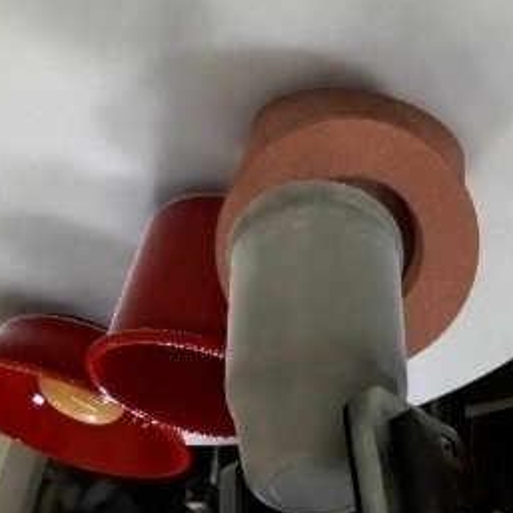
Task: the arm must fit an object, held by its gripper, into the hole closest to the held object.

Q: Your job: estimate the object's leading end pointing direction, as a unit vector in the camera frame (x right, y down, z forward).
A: [-0.02, -0.50, 0.87]
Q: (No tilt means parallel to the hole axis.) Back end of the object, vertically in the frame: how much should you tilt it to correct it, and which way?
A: 27°, up
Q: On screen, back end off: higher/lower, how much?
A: Lower, 27°
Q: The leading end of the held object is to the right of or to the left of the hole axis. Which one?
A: Left
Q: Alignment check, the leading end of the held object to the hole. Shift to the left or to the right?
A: Right
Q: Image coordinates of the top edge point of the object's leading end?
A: x=315, y=178
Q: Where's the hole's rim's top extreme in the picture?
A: x=349, y=175
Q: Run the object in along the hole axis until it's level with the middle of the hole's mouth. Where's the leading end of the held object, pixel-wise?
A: x=312, y=224
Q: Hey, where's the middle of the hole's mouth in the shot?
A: x=349, y=250
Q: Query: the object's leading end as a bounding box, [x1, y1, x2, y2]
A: [228, 178, 401, 313]
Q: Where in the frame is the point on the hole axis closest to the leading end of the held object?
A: x=359, y=282
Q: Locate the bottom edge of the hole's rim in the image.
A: x=348, y=323
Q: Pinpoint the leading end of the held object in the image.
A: x=315, y=251
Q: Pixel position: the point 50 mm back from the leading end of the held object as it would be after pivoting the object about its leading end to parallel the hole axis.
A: x=319, y=302
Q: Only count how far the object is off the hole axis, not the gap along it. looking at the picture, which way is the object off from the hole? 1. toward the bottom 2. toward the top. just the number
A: 2
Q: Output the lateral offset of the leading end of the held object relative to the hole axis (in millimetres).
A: 14.5 mm
